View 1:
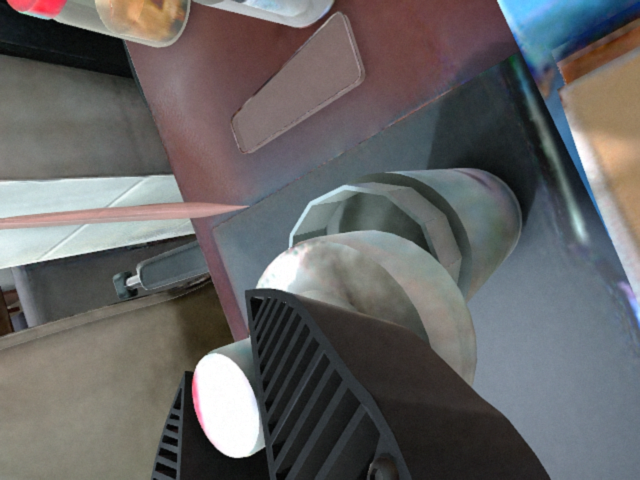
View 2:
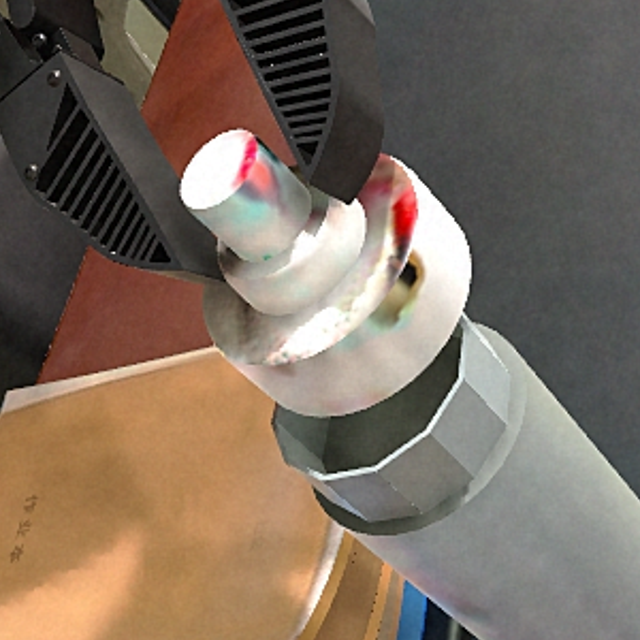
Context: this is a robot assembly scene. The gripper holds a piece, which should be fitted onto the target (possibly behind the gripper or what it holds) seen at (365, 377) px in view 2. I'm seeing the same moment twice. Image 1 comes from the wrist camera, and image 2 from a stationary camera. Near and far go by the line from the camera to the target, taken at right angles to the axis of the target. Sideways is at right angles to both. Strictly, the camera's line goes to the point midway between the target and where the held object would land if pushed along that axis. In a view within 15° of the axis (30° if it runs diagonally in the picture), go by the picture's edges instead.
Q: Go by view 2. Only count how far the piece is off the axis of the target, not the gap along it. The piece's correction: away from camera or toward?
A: Toward the camera.
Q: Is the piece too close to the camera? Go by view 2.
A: No.
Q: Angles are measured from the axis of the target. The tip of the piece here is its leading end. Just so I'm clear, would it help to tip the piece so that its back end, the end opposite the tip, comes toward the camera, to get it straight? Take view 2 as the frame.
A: No
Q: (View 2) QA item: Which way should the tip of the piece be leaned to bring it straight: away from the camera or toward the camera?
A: The tip should be leaned 7° toward the camera.
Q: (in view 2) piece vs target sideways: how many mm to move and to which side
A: 11 mm, left
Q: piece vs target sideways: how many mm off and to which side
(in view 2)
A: 11 mm, right
